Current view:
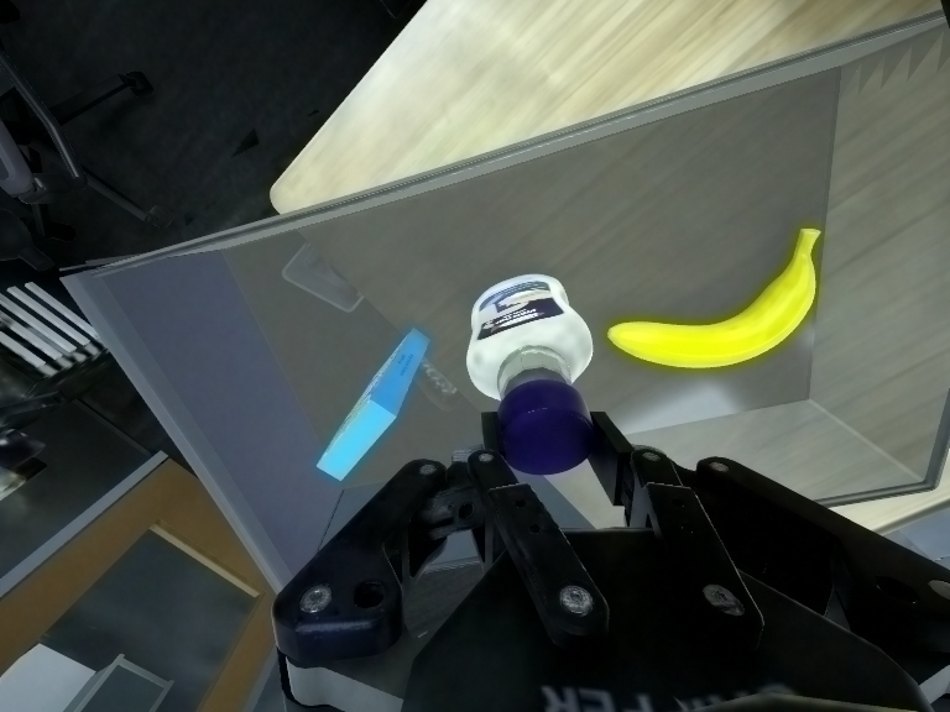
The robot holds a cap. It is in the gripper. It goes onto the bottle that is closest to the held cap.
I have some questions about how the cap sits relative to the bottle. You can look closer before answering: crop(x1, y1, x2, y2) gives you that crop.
crop(470, 340, 630, 500)
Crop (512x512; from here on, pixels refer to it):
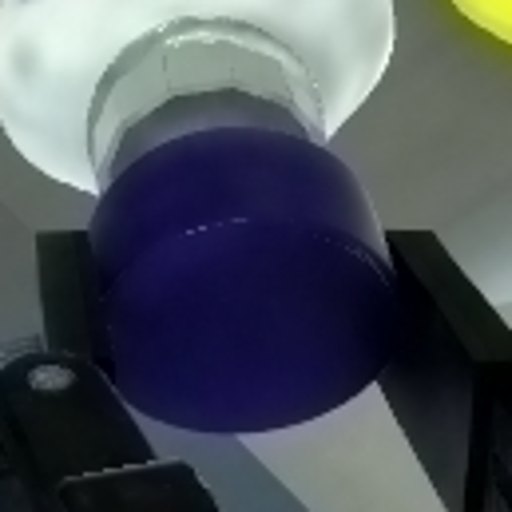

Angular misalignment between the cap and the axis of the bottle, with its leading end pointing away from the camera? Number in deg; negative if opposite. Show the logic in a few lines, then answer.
If it were straight, the cap would be seen about 34° from end-on
It's seen about 45° from end-on
Its tail end leans 45 - 34 = 11° away from the camera, so its leading end points towards the camera
Final answer: -11

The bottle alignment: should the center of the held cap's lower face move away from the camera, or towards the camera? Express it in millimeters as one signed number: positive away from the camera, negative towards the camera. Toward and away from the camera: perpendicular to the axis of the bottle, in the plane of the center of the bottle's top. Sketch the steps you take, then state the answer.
Leading end at [226, 240], bottle at [215, 186]
Gap along the axis ≈ 17.7 mm
Pushed straight on, it lands at [212, 175]
Its miss has a component of 11.3 px towards the camera
Scale that way ≈ 5.65 px/mm
Offset = 11.3 / 5.65 = 2.0 mm
Final answer: 2.0
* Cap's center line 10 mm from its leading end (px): [237, 293]
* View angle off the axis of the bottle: 32°
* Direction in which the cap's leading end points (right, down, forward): [-0.01, -0.58, 0.81]
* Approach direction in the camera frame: [0.04, -0.42, 0.91]
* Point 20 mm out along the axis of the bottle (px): [231, 261]
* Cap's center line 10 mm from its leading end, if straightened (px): [235, 282]
